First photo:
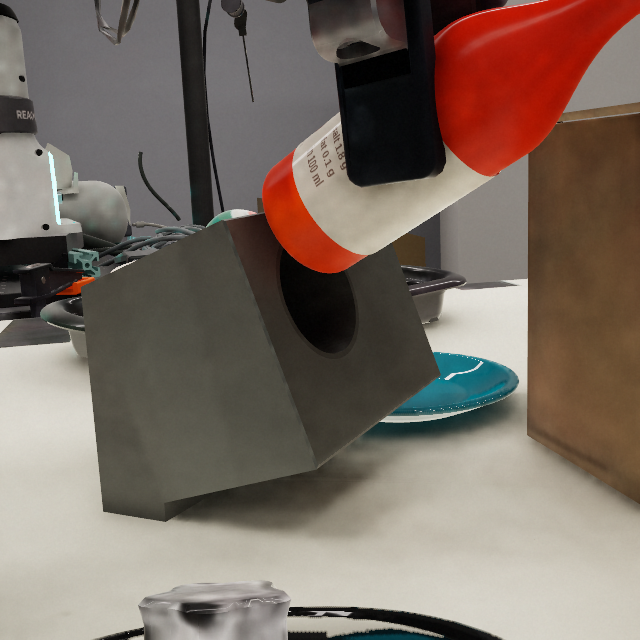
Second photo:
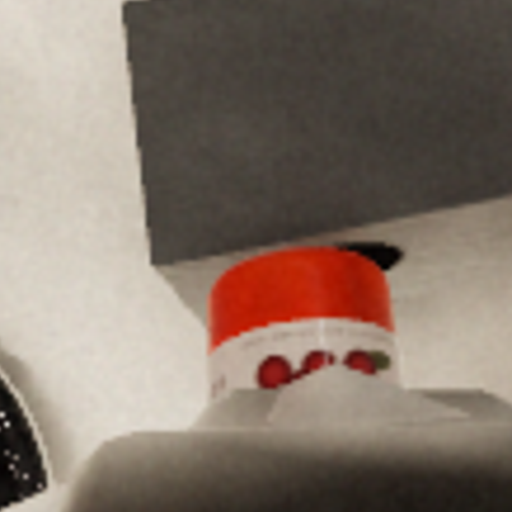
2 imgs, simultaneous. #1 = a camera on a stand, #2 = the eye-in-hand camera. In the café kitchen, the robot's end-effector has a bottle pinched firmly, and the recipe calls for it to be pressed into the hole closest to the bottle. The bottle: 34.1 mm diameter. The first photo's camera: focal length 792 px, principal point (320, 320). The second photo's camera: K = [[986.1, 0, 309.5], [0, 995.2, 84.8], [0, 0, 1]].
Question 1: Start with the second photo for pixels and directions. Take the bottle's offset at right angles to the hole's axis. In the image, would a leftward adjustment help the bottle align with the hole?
No
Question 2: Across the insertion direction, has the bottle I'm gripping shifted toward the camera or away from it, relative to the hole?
It has shifted toward the camera.
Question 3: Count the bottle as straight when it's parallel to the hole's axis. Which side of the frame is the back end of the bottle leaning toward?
Left
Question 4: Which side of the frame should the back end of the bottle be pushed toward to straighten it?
Right
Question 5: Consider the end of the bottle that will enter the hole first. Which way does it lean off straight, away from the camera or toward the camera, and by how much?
Away from the camera, 10°
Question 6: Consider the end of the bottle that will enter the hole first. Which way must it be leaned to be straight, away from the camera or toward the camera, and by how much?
Toward the camera, 10°
